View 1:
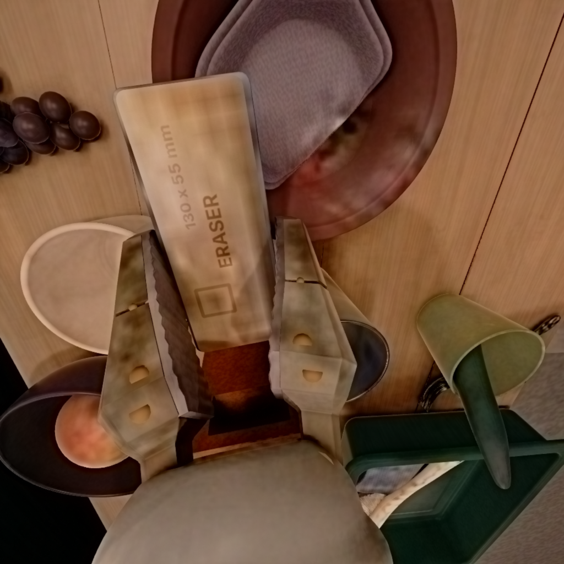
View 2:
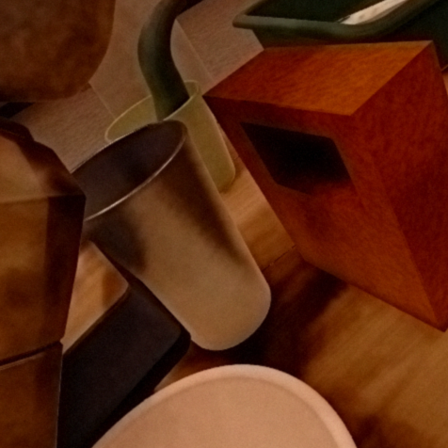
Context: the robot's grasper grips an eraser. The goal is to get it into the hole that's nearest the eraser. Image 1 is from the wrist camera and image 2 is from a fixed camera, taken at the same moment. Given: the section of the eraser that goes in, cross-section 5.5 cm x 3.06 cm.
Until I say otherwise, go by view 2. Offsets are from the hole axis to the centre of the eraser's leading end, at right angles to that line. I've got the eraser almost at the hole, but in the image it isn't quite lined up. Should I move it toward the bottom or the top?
bottom
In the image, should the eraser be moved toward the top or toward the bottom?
Bottom
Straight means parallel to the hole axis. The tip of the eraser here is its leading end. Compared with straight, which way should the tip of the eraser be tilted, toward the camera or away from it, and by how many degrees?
Away from the camera, 3.2°
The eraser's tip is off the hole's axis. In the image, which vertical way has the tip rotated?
Up
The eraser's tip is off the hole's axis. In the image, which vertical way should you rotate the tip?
Down
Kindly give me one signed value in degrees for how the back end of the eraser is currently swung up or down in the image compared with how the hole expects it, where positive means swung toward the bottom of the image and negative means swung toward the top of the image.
+4.0°
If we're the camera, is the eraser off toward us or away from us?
away from us
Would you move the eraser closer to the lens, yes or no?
Yes
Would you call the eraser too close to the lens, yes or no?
No
